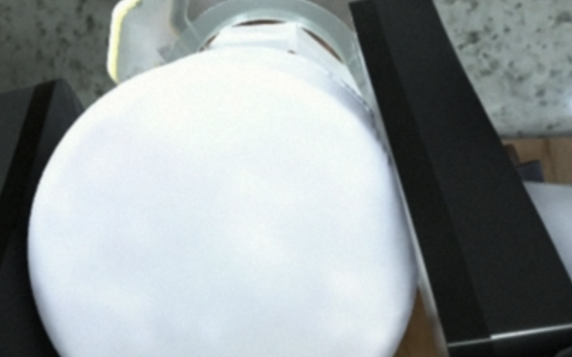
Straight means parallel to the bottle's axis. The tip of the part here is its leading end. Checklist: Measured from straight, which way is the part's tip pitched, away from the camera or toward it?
The tip is pitched 7° away from the camera.
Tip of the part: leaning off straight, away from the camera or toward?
Away
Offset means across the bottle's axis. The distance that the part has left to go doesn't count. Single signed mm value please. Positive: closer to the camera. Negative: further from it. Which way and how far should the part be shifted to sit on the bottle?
2.9
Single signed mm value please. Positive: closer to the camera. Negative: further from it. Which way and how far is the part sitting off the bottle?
-2.9
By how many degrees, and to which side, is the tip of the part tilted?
4° to the right
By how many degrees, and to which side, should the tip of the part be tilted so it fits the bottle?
4° to the left
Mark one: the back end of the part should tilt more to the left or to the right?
right
